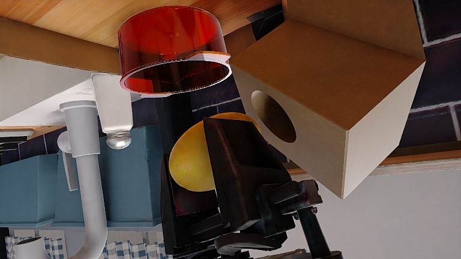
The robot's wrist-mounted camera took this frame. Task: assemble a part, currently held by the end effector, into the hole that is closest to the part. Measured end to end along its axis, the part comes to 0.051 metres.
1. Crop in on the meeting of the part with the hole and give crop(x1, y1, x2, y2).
crop(160, 40, 330, 210)
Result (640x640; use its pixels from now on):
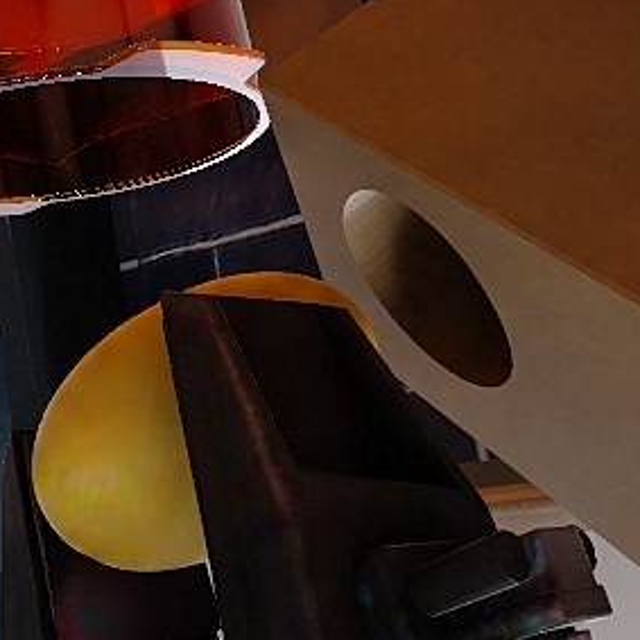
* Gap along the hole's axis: 0.0101 m

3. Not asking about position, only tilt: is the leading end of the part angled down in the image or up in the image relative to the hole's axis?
Down

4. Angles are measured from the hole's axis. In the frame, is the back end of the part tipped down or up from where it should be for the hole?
up

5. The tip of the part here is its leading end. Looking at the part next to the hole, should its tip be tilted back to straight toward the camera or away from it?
Its tip should be tilted back toward the camera.

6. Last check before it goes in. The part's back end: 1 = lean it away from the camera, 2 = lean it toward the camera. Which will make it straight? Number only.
1
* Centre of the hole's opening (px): (423, 291)
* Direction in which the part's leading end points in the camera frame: [0.81, -0.51, 0.29]
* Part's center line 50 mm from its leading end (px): (55, 516)
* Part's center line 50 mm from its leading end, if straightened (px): (76, 545)
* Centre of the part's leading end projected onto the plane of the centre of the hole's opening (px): (411, 277)
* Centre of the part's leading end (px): (359, 319)
